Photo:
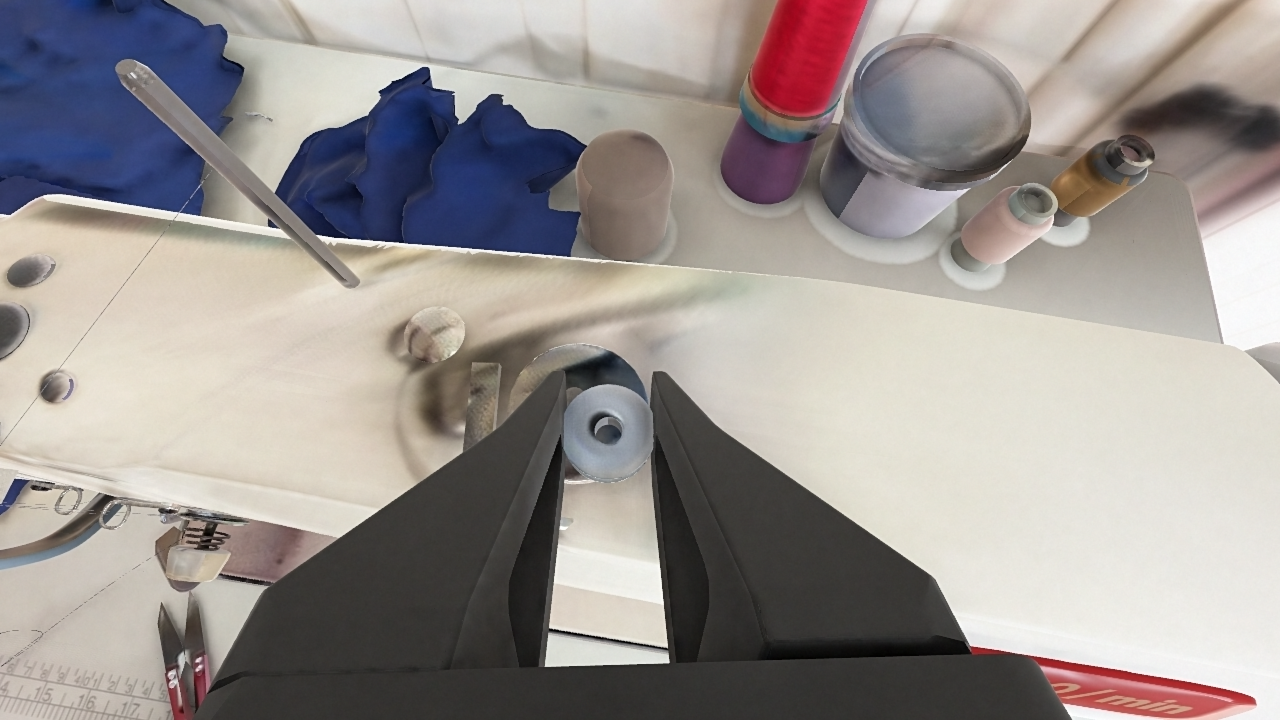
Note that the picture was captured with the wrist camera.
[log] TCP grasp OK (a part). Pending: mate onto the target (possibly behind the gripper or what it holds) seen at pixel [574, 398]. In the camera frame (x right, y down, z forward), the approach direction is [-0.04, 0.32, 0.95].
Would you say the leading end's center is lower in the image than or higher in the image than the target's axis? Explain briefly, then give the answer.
Leading end at [608, 437], target at [574, 398]
Gap along the axis ≈ 1.6 mm
Pushed straight on, it lands at [608, 438]
Its miss has a component of 40.0 px down in the image
Scale that way ≈ 4.12 px/mm
Offset = 40.0 / 4.12 = 9.7 mm
=> lower
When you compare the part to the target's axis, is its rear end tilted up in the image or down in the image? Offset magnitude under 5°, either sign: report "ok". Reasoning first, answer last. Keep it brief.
Leading end at [608, 437]
10 mm back along its center line: [608, 429]
If it were straight, that would be at [607, 429]
The difference has a component of 0.0 px down in the image
At about 4.59 px/mm, that's 0.0 / 4.59 = 0.0 mm
Its rear end leans asin(0.0 / 10) = 0° that way
=> ok
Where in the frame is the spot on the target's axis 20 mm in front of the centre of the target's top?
[566, 374]
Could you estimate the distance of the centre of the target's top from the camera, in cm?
13.0 cm
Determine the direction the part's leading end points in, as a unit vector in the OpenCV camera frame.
[-0.06, 0.32, 0.95]
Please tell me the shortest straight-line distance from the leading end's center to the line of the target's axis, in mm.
12.9 mm
